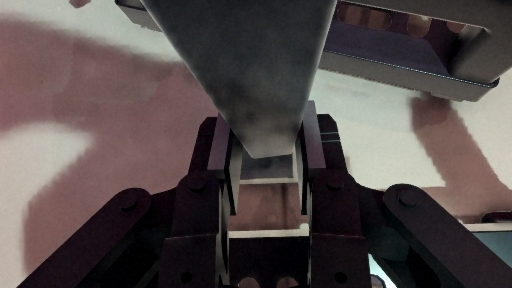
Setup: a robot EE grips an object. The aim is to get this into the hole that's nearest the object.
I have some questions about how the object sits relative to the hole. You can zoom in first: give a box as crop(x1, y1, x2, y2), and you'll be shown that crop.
crop(200, 60, 370, 230)
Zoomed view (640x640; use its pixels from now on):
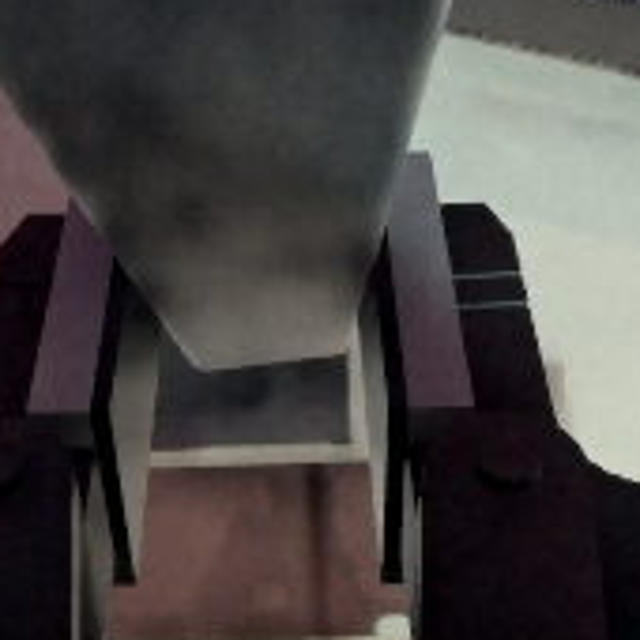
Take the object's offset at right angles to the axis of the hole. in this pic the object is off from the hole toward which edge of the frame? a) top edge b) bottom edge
a
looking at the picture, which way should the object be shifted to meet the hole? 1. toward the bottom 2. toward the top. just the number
1
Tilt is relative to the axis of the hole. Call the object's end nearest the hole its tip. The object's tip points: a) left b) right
a
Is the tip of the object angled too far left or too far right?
Too far left
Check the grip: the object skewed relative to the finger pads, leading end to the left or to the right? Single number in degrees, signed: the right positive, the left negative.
0
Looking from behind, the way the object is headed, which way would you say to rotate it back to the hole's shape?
Clockwise.
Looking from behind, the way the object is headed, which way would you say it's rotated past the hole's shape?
Counterclockwise.
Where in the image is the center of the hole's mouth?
(187, 328)
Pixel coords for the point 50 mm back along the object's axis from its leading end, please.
(248, 195)
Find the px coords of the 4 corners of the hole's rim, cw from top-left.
(107, 253), (264, 244), (270, 405), (109, 412)
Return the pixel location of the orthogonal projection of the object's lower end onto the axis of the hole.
(175, 319)
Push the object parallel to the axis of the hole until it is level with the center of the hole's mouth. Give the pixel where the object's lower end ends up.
(270, 294)
